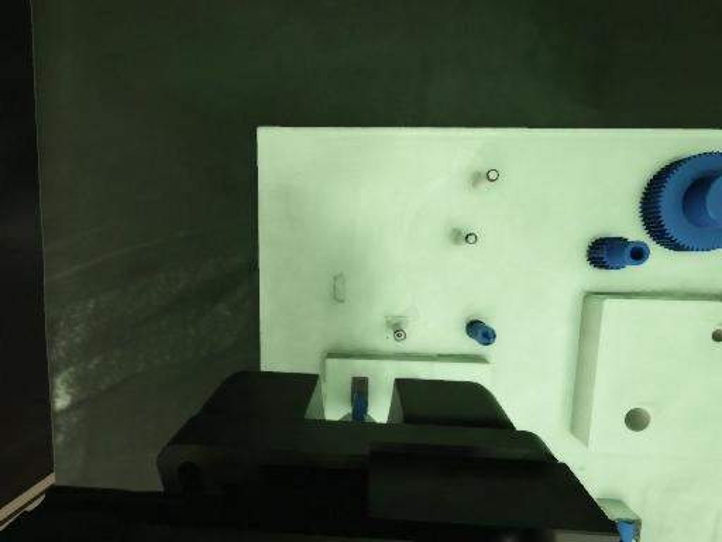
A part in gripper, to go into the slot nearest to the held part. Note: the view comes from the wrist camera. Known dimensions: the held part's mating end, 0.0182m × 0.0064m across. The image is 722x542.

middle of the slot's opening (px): (359,392)
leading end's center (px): (358,403)
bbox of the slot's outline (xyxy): [354, 379, 365, 405]
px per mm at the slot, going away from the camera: 1.3
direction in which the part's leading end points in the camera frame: [0.02, -0.09, 1.00]
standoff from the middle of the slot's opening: 3.9 mm
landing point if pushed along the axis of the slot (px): (358,400)
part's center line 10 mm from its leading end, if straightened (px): (358,414)

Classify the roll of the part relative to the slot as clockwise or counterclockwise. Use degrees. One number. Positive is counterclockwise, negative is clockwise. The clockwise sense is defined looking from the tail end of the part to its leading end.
-9

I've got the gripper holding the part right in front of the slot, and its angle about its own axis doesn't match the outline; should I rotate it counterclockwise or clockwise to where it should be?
Rotate it 9° counterclockwise.

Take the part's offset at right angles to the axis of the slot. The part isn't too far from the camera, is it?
Yes, it is.

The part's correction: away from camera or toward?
Toward the camera.

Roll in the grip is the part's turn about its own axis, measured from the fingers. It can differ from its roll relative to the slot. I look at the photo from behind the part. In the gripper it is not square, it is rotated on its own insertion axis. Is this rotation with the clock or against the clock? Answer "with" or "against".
with

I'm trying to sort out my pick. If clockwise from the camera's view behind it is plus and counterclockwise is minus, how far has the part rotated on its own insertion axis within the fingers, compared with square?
8°
